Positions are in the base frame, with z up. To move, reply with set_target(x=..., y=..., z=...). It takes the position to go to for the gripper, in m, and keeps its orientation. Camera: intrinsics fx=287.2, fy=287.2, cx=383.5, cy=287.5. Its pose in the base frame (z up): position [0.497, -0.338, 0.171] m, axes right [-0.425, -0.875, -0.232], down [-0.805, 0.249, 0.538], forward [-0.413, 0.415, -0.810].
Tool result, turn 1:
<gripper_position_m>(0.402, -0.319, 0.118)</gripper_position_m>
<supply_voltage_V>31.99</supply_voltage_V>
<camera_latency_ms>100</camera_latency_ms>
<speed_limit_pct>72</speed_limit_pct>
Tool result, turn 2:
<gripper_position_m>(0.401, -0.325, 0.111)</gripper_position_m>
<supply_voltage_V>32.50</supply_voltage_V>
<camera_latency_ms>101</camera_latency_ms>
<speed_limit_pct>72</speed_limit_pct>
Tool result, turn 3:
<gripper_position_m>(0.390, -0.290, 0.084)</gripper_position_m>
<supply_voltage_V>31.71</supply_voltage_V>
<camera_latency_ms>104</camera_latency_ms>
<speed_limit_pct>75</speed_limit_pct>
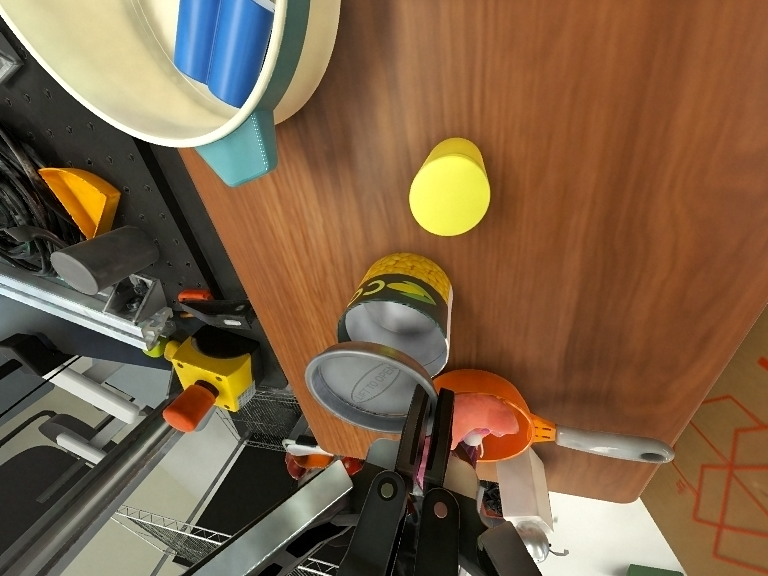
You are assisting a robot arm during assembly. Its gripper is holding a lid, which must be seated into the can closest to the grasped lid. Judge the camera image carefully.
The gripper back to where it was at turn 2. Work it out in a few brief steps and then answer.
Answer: Now at (0.390, -0.290, 0.084)
Move by (0.011, -0.035, 0.027)
x: 0.390 + 0.011 = 0.401
y: -0.290 - 0.035 = -0.325
z: 0.084 + 0.027 = 0.111
Answer: set_target(x=0.401, y=-0.325, z=0.111)
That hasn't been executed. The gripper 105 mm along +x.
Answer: set_target(x=0.495, y=-0.290, z=0.084)
